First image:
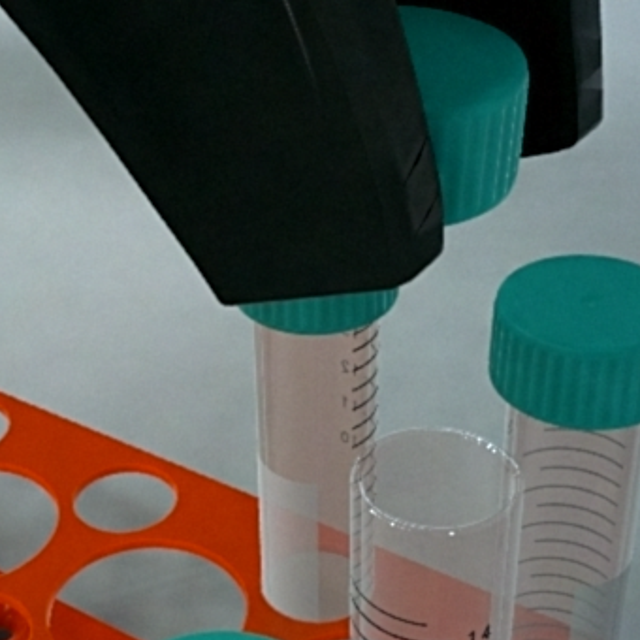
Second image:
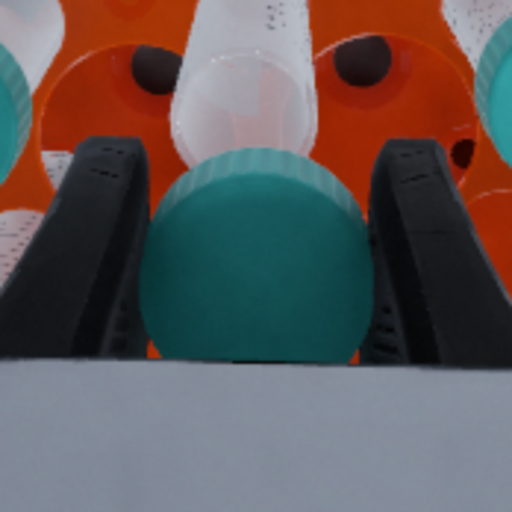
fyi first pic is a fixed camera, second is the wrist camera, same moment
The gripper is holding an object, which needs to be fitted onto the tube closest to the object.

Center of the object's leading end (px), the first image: (389, 167)
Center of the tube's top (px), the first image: (436, 478)
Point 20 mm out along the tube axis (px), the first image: (444, 305)
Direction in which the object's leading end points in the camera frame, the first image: [0.03, 0.81, 0.58]
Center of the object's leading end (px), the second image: (258, 259)
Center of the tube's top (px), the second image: (243, 119)
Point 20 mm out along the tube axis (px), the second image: (239, 168)
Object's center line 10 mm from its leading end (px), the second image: (257, 290)
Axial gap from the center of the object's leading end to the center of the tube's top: 33.5 mm
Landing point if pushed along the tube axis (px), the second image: (261, 162)
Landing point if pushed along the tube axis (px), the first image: (382, 471)

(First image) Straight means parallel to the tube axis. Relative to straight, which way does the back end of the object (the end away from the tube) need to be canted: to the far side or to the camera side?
Far side

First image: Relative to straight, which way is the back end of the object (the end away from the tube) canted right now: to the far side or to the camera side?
Camera side

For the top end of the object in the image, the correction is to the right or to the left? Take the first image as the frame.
left
